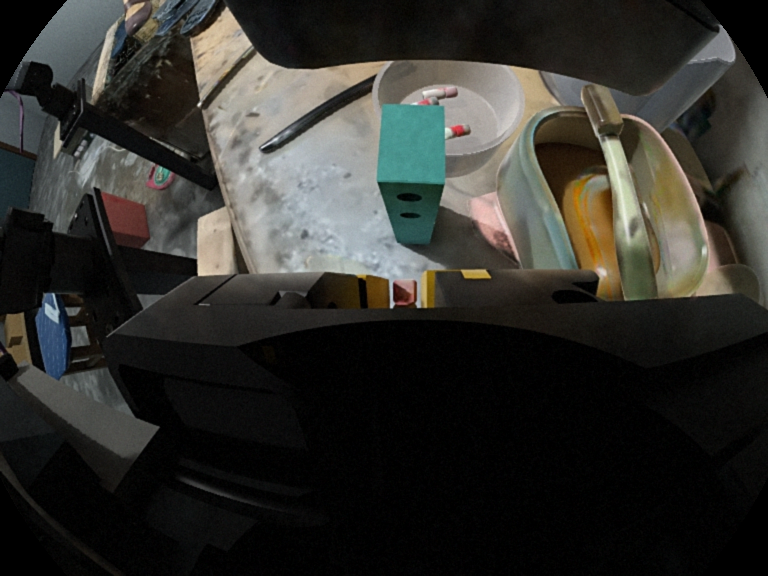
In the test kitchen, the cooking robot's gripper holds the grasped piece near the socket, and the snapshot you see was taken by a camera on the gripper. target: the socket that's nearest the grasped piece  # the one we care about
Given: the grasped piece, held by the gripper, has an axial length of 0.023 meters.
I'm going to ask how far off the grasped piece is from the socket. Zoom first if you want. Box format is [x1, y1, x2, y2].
[270, 180, 450, 360]
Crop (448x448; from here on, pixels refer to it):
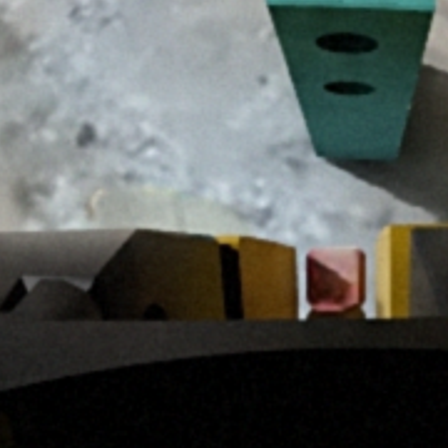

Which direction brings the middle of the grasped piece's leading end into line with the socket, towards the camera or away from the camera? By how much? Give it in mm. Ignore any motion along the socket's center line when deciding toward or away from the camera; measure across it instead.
Towards, 2.0 mm

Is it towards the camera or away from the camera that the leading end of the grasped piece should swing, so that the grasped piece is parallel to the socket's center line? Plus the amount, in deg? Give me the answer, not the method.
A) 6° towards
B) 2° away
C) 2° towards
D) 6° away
D

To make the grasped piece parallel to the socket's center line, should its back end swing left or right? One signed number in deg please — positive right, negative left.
-4

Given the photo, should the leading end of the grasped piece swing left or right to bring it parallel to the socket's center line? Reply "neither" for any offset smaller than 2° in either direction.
Right

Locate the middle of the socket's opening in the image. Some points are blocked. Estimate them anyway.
(346, 43)

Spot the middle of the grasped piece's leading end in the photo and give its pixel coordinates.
(335, 248)

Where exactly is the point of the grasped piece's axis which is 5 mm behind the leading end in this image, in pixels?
(336, 284)

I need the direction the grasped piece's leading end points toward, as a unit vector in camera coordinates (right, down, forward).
[-0.02, -1.00, -0.08]

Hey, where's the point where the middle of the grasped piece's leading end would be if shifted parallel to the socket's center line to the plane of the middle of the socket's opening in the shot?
(345, 48)
